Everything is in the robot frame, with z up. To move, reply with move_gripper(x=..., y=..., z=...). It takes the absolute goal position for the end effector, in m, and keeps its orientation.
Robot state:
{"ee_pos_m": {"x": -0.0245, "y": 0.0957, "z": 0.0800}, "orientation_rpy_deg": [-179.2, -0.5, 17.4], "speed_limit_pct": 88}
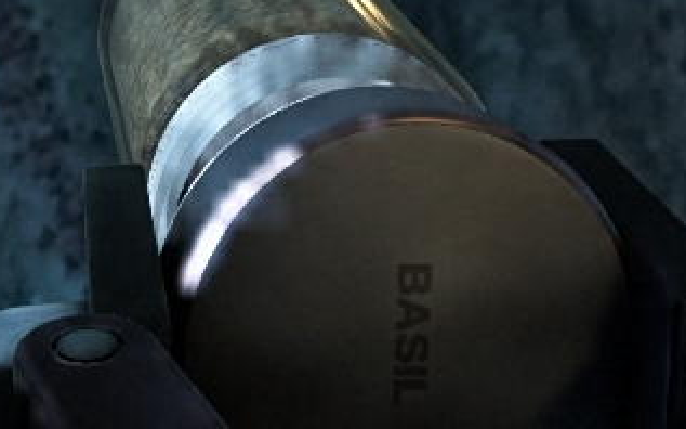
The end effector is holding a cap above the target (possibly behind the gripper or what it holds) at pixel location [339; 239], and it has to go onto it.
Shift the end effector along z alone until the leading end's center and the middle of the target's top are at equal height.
move_gripper(x=-0.0245, y=0.0957, z=0.0657)
